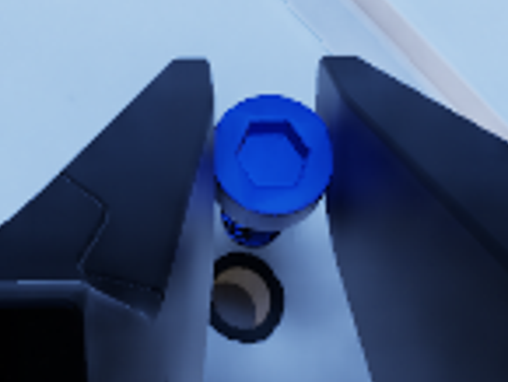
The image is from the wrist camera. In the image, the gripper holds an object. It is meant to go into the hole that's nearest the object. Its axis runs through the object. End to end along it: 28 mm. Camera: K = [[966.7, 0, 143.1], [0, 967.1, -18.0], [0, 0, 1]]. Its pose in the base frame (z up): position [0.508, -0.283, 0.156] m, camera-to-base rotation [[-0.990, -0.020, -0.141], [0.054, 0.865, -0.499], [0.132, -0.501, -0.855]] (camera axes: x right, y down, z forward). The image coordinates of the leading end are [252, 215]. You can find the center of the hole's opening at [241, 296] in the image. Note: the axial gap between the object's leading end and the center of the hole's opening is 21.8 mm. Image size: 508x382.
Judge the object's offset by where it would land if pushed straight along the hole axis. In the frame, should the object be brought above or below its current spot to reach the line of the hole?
Below

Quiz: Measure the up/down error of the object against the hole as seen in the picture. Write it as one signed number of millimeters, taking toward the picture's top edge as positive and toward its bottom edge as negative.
+5.4 mm

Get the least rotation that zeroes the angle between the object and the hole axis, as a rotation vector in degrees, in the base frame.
[3, -10, 0]

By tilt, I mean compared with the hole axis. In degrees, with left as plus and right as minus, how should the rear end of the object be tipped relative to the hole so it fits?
-9.8°

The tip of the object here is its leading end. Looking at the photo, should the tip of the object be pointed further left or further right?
It should be pointed further left.

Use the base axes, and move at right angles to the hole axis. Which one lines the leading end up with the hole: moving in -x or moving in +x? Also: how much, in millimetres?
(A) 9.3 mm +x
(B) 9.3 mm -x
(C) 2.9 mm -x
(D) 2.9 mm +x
C

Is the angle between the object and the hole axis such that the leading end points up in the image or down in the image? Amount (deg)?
Up, 3.9°

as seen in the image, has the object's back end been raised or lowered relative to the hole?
it's been lowered.

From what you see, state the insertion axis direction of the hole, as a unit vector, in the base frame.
[0.00, 0.00, -1.00]

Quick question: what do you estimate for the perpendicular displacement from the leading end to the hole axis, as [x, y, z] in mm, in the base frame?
[-2.9, 5.5, 0.0]
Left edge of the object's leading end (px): [220, 215]
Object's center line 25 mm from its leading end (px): [267, 160]
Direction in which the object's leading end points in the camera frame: [0.04, 0.45, 0.89]
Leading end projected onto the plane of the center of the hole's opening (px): [218, 258]
